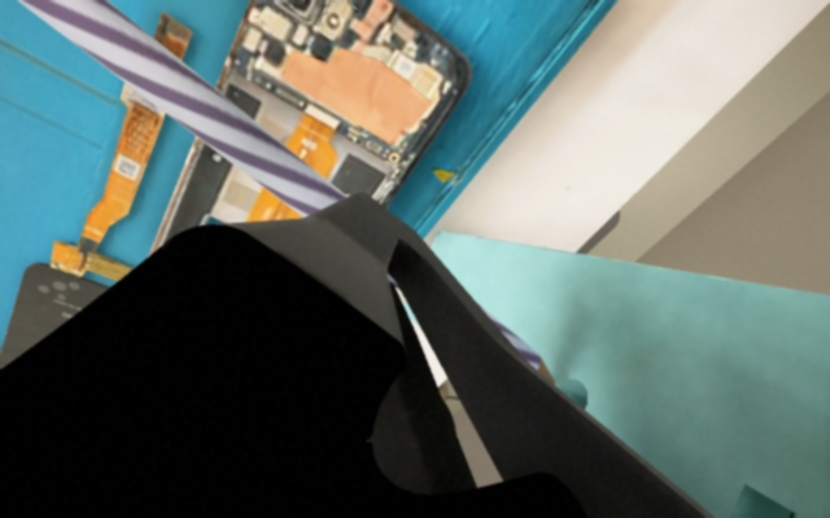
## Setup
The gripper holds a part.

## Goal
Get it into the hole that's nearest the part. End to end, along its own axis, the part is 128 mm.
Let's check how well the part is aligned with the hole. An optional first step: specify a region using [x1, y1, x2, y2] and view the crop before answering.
[510, 320, 640, 450]
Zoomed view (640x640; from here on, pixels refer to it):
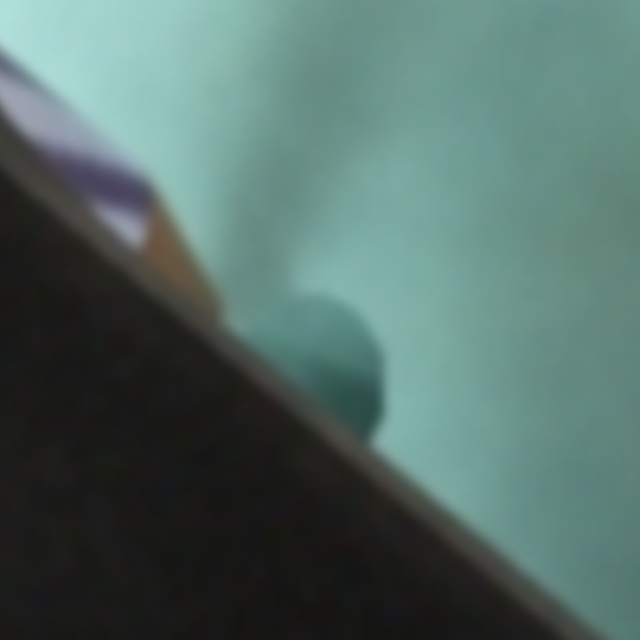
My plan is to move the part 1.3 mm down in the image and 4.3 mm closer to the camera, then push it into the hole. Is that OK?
Not yet. Swing the part's back end 12° down in the image and 2° farther from the camera, pivoting on its leading end. Then make that move, and push it straight in.
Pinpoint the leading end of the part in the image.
(197, 318)
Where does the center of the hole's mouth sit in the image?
(302, 392)
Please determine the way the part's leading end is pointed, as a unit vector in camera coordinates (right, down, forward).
[0.72, 0.59, 0.37]
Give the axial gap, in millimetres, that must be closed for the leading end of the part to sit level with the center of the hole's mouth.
2.9 mm
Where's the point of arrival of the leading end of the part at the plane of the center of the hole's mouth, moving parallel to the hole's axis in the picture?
(242, 337)
